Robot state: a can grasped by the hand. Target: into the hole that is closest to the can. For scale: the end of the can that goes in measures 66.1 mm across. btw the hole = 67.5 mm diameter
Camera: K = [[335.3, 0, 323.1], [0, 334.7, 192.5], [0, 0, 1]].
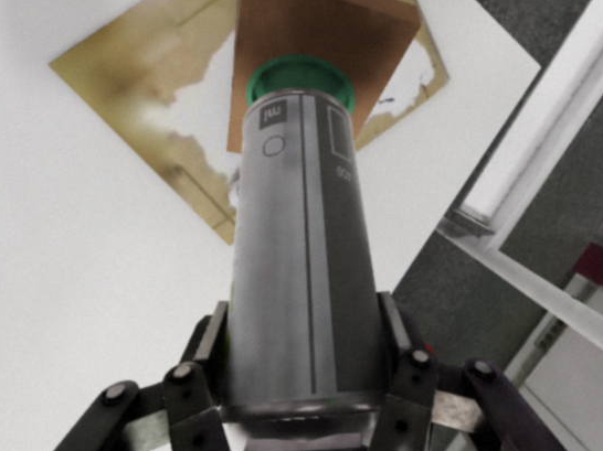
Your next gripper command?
Swing the can's back end 4.2° left, pivoting on its leading end. Move the can 0.6 mm right and 10.6 mm away from the camera. Then guide it straight in.
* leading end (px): (298,130)
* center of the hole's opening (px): (300,102)
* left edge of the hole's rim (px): (251,97)
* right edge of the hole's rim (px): (348,106)
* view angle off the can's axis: 47.1°
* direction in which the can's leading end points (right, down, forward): [-0.07, -0.84, 0.53]
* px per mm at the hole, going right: 1.4
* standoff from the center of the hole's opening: 36.7 mm
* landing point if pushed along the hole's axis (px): (300,89)
